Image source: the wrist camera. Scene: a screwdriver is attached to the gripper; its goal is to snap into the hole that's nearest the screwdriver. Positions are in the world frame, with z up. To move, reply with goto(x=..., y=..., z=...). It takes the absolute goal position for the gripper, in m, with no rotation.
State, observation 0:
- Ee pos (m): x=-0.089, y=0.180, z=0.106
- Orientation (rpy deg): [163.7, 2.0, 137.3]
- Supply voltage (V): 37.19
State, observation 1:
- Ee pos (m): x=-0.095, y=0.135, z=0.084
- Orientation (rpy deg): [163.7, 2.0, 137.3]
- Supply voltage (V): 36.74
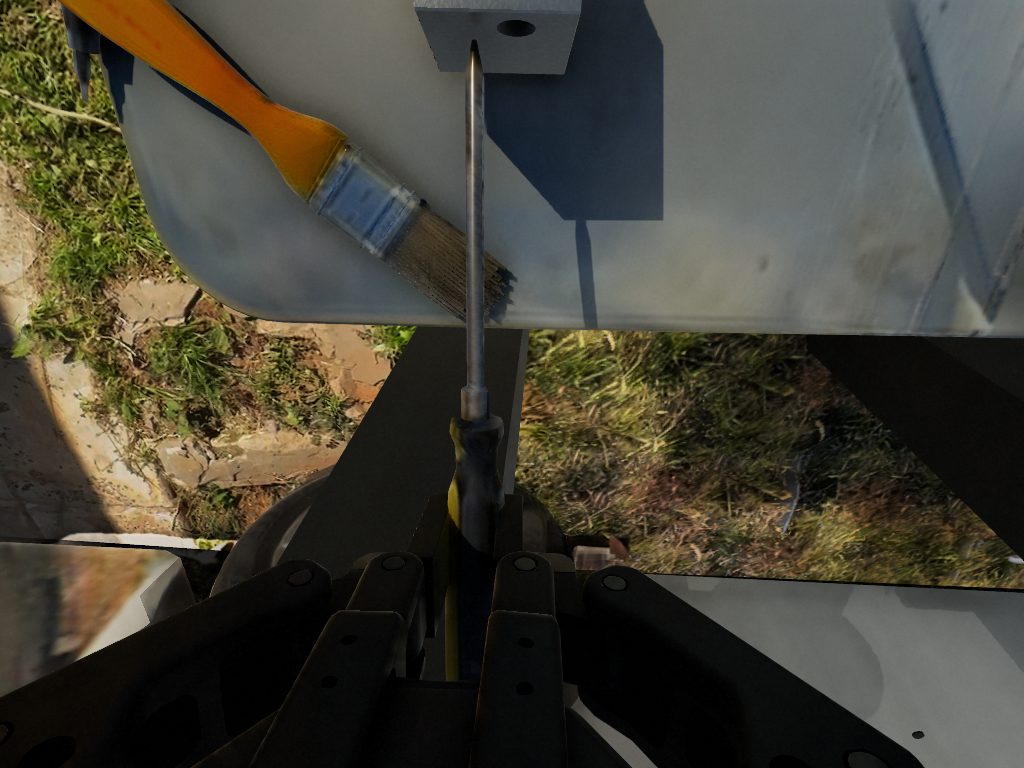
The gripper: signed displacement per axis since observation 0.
x=-0.006, y=-0.045, z=-0.022
